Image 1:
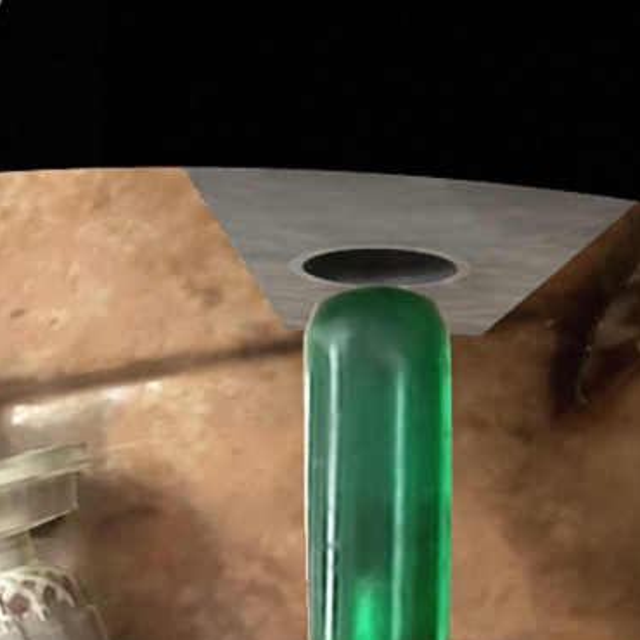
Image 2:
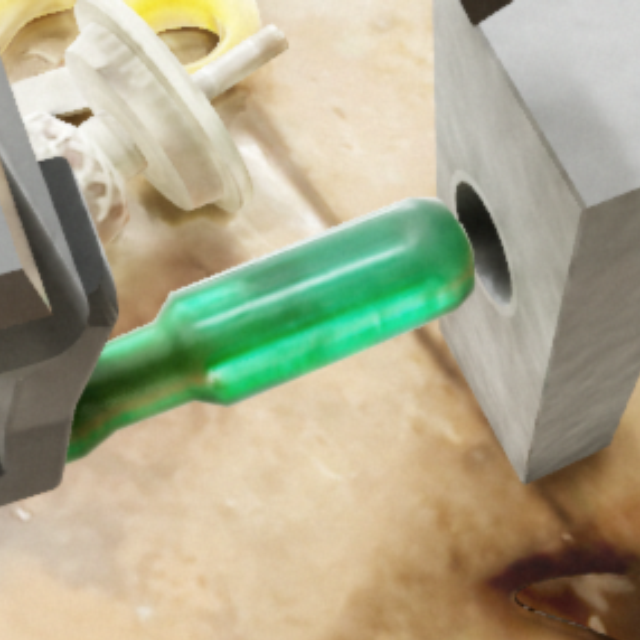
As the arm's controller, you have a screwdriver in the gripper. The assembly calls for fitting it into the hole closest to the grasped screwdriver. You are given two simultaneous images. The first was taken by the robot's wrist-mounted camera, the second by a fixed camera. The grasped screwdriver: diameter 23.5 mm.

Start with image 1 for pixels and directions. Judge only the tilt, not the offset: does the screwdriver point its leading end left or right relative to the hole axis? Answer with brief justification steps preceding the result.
Leading end at (376, 288)
30 mm back along its center line: (378, 473)
If it were straight, that would be at (372, 473)
The difference has a component of 5.6 px right
At about 6.24 px/mm, that's 5.6 / 6.24 = 0.9 mm
Its tail end leans asin(0.9 / 30) = 2° that way, so its leading end points left
=> Left

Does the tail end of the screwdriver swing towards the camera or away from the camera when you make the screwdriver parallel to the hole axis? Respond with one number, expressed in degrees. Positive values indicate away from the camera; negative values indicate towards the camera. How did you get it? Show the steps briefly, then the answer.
If it were straight, the screwdriver would be seen about 78° from end-on
It's seen about 76° from end-on
Its tail end leans 78 - 76 = 2° towards the camera, so its leading end points away from the camera
=> 2

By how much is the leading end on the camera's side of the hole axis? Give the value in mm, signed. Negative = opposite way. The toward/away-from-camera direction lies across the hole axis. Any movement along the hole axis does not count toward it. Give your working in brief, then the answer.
Image 1: leading end at (376, 288), hole at (379, 269)
Image 2: leading end at (464, 242), hole at (483, 245)
Let g be the gap along the axis, d the offset away from image 1's camera, and s the offset to the right in image 1
s ≈ -0.6 mm
In image 1 it looks 3.2 mm out along the axis: 0.97 g + 0.24 d = 3.2
In image 2 it looks -1.9 mm across the axis (down is positive): 0.54 d + 0.84 s = -1.9
Solving: g = 3.9 mm, d = -2.6 mm
=> 2.6
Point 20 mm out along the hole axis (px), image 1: (377, 387)
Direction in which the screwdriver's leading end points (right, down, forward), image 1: [0.00, -1.00, 0.06]
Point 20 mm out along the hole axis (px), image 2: (395, 280)
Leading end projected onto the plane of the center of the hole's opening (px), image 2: (482, 235)
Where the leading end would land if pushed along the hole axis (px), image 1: (376, 265)
